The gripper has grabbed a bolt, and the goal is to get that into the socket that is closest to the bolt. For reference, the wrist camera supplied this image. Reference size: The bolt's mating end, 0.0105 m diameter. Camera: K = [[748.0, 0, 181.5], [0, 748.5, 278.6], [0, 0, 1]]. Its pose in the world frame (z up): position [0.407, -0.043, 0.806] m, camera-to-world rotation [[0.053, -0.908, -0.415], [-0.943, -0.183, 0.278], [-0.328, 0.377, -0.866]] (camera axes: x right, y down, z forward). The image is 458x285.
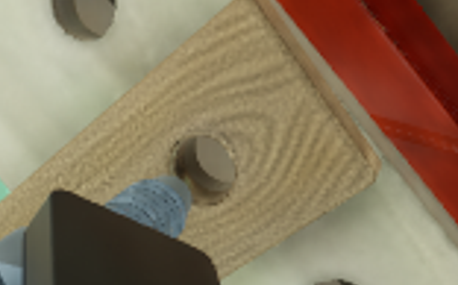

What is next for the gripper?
It's lined up and straight, so guide it straight in.
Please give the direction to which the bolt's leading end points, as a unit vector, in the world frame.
[0.00, 0.01, -1.00]
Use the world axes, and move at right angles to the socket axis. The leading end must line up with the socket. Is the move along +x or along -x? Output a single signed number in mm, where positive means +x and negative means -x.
0
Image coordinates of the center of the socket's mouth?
[200, 171]
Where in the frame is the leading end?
[169, 197]
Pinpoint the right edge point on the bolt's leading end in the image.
[193, 200]
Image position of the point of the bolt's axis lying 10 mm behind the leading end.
[148, 216]
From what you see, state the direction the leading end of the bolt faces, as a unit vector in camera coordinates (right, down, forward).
[0.32, -0.38, 0.87]
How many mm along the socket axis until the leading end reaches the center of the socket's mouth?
17 mm
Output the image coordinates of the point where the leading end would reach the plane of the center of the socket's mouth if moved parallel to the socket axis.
[201, 171]
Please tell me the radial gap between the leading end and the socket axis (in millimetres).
0 mm
